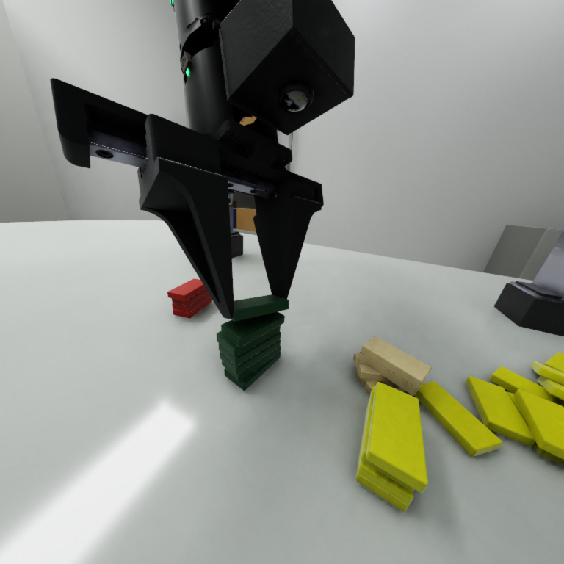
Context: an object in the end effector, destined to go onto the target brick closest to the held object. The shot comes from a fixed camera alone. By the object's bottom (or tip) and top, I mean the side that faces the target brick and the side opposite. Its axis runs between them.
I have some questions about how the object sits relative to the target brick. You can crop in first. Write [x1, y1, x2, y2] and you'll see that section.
[170, 270, 280, 380]
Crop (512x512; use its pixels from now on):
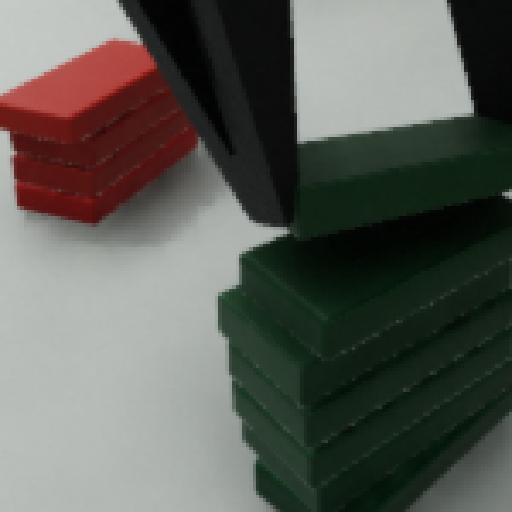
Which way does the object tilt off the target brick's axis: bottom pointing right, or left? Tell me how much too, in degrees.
3 degrees right
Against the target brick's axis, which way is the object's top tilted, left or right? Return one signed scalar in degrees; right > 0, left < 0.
-3
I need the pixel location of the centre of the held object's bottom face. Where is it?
(402, 190)
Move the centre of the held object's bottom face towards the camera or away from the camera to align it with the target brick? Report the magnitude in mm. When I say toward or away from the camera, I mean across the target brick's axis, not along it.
0 mm
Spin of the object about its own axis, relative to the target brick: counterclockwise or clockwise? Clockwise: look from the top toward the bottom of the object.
Clockwise
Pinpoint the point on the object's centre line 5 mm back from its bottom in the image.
(401, 157)
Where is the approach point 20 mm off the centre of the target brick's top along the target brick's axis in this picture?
(401, 111)
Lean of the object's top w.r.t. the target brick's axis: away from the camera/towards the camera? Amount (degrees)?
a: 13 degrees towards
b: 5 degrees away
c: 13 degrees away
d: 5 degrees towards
c
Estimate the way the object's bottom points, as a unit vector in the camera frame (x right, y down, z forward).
[0.00, 0.99, 0.16]
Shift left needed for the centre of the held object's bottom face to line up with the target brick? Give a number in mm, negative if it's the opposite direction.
+1
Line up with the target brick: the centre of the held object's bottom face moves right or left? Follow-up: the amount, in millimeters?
1 mm left
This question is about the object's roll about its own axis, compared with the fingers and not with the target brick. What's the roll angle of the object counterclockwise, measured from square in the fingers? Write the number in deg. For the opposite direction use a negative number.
-6
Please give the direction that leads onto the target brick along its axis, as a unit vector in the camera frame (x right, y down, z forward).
[-0.08, 0.92, 0.37]
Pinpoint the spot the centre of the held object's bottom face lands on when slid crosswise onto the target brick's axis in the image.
(398, 189)
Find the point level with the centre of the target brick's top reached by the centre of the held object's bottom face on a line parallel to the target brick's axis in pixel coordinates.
(400, 230)
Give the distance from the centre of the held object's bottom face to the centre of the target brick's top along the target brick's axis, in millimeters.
7
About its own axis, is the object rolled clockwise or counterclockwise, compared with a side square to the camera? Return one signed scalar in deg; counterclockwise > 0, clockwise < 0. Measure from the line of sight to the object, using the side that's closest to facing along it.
+30
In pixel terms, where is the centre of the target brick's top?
(396, 230)
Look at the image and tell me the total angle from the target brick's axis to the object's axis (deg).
13
